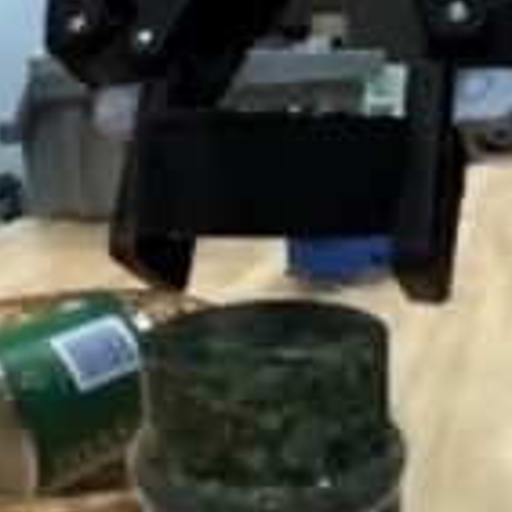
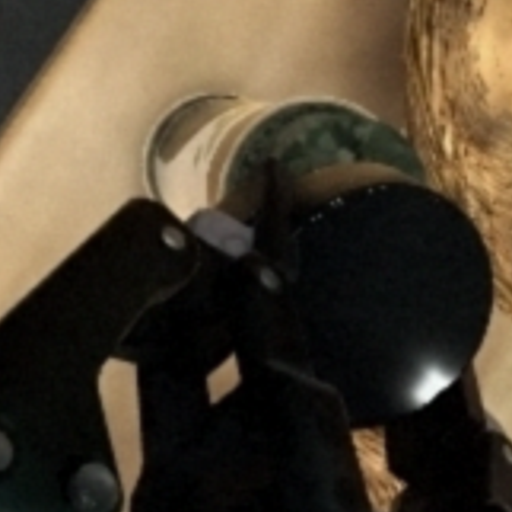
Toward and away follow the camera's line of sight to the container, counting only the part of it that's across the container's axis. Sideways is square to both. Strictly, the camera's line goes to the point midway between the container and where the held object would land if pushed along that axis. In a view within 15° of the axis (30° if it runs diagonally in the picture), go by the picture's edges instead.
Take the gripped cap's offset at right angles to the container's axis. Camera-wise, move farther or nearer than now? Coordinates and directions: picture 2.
Farther
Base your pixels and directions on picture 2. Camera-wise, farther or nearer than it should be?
Nearer
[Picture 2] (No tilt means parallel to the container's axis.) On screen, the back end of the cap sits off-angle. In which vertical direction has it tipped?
Down
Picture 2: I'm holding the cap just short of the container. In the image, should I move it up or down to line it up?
up
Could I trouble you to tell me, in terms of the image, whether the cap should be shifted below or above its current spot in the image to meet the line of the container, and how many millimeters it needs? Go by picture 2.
Above, 14 mm
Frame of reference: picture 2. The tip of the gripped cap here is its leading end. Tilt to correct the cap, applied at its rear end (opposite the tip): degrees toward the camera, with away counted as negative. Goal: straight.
-2°
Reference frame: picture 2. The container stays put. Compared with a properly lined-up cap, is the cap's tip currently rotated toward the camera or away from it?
The tip is rotated 2° away from the camera.
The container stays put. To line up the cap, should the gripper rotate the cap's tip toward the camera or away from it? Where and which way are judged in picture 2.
Rotate the tip 2° toward the camera.
